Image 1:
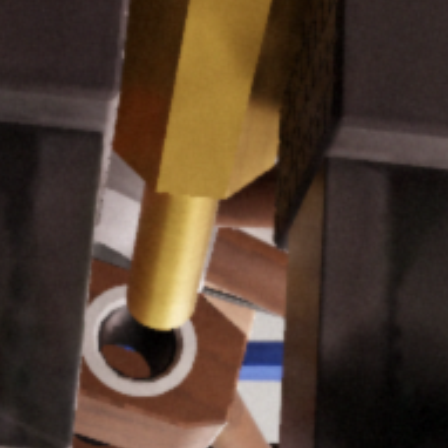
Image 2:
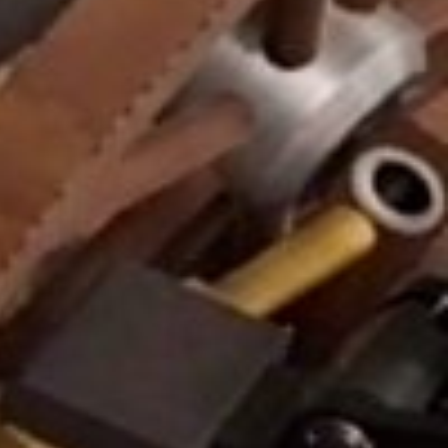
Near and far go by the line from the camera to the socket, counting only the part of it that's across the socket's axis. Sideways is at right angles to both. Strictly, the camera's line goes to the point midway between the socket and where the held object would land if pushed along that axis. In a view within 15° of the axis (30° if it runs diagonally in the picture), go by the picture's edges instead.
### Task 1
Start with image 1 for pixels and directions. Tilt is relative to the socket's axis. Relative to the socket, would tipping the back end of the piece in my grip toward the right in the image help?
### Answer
Yes
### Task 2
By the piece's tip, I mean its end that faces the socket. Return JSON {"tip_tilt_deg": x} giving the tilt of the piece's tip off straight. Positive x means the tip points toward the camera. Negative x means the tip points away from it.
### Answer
{"tip_tilt_deg": 5}
